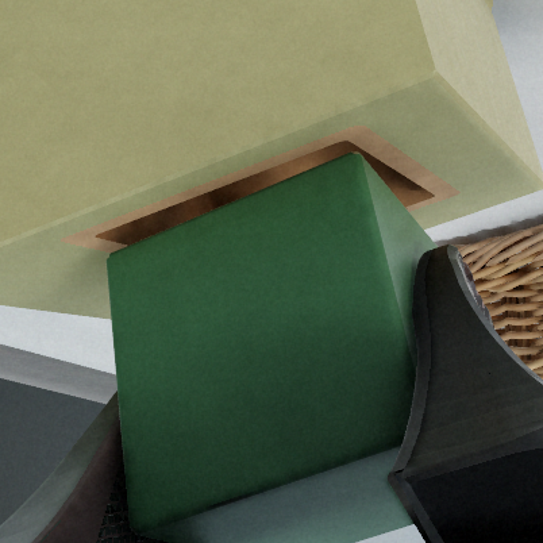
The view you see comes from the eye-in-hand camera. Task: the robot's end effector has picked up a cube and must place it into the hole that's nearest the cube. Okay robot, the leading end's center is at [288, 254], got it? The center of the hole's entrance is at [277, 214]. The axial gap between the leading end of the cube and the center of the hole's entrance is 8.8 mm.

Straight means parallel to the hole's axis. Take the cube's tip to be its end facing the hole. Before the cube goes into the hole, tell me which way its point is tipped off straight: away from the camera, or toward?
Away
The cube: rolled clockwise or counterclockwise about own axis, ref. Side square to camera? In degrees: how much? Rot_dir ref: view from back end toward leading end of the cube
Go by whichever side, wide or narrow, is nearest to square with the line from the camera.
Counterclockwise, 20.0°
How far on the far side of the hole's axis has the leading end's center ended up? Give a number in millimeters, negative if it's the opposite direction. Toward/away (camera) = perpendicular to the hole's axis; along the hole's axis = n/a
-2.3
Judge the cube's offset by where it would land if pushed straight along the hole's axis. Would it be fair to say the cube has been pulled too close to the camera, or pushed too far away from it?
pulled
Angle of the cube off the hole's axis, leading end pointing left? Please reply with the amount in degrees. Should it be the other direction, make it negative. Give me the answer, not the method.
-1.3
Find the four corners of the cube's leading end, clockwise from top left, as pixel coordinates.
[102, 253], [357, 144], [447, 255], [235, 337]
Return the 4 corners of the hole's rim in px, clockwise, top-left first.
[92, 236], [347, 138], [436, 196], [226, 270]
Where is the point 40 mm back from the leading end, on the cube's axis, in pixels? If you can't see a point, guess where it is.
[330, 456]
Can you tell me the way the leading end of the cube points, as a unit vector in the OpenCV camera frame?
[-0.20, -0.84, 0.49]
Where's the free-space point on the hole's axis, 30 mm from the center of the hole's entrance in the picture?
[313, 364]
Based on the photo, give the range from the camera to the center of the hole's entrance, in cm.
19.6 cm
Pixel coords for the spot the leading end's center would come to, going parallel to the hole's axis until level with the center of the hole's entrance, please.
[277, 211]
